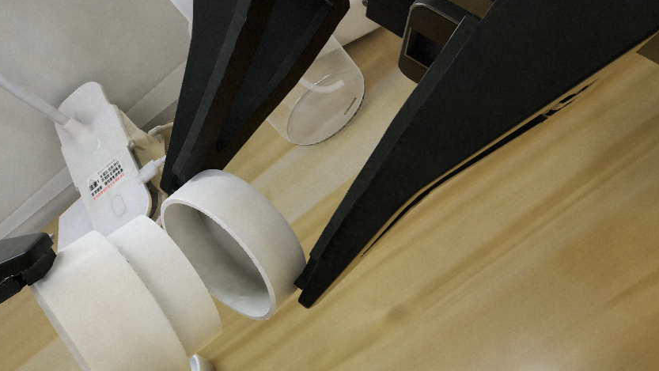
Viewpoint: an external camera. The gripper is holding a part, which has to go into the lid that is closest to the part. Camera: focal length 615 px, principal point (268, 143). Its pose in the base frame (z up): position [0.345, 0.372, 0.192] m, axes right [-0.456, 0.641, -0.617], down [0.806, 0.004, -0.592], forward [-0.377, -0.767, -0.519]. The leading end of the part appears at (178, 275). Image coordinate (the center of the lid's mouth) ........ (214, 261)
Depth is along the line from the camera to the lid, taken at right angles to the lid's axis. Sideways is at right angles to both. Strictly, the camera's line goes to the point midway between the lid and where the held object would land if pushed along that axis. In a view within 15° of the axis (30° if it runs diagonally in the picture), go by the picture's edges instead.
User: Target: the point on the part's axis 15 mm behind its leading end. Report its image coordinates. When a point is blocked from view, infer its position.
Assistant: (114, 320)
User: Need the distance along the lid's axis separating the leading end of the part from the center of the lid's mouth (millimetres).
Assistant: 8.8 mm
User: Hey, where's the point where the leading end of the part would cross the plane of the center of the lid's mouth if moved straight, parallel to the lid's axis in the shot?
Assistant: (208, 247)
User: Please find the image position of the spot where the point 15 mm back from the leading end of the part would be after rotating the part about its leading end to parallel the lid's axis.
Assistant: (121, 327)
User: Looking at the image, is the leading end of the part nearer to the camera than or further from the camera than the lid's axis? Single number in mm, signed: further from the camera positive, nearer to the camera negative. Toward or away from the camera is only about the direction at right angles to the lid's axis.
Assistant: -2.6
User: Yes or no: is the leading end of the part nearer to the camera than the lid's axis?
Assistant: Yes
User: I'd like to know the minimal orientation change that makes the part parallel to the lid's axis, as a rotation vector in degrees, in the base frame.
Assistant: [-3, 3, 8]
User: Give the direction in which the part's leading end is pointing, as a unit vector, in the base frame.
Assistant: [-0.91, 0.15, -0.40]
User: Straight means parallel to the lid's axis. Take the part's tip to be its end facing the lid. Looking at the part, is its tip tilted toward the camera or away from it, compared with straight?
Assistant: toward
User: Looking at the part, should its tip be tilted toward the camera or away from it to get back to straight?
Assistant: away
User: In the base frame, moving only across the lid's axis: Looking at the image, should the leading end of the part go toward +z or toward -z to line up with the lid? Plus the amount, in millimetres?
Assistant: -z, 3.7 mm
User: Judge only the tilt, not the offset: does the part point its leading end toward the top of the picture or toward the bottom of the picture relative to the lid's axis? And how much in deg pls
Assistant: Down, 7.2°
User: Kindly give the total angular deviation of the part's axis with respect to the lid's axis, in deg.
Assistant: 9.4°
